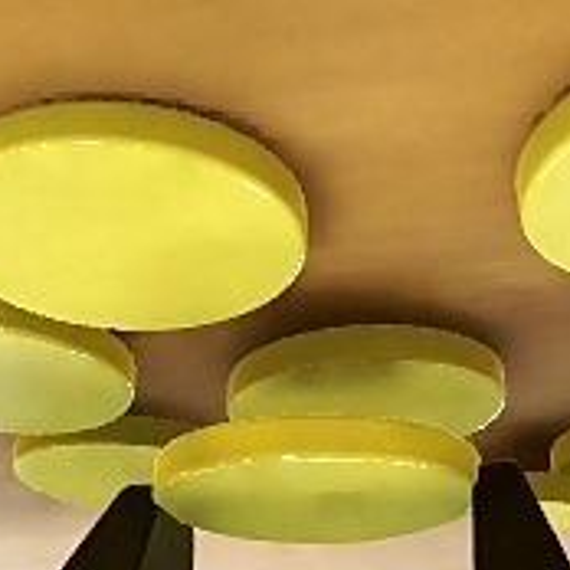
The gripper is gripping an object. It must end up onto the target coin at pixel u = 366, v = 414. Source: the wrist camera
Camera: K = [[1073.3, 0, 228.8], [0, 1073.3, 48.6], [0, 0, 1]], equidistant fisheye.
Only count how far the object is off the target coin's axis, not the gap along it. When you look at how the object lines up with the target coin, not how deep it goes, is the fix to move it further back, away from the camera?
Yes
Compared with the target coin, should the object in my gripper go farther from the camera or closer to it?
It should go farther from the camera.
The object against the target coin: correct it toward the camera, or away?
away
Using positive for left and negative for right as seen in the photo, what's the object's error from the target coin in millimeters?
+4.7 mm
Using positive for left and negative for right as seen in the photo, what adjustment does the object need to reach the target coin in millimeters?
-4.7 mm
